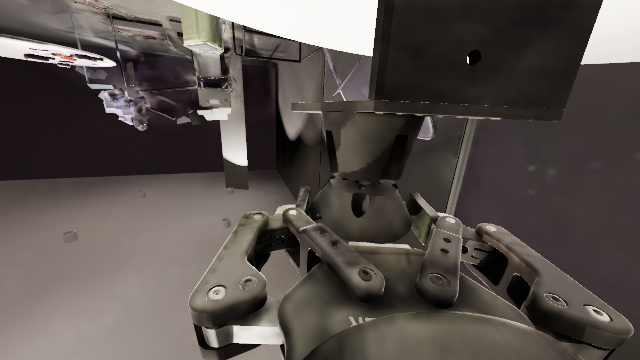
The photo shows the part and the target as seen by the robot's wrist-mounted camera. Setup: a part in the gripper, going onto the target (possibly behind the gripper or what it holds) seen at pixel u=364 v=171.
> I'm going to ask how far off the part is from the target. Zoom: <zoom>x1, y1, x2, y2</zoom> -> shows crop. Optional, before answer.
<zoom>320, 150, 440, 270</zoom>
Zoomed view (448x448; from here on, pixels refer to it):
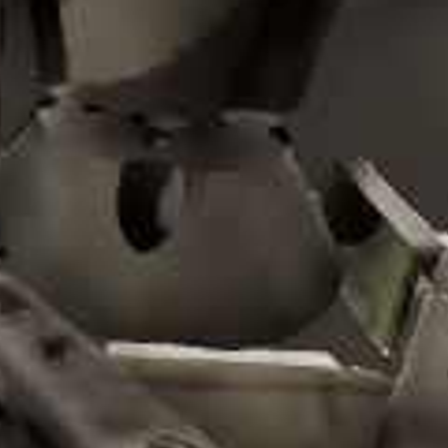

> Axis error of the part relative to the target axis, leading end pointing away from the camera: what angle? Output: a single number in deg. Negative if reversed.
-5

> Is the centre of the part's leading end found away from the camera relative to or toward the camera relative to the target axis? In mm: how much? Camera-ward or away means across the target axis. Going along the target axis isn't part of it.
Hard to tell from this view: somewhere between 4.0 mm toward and 8.0 mm away. I'd look again from closer, or from another side.
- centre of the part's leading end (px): (160, 116)
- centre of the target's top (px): (166, 81)
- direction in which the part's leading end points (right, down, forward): [0.05, -0.92, -0.38]
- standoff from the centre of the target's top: 7.7 mm
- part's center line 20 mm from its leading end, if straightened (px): (149, 213)
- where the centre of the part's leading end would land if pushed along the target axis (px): (164, 77)
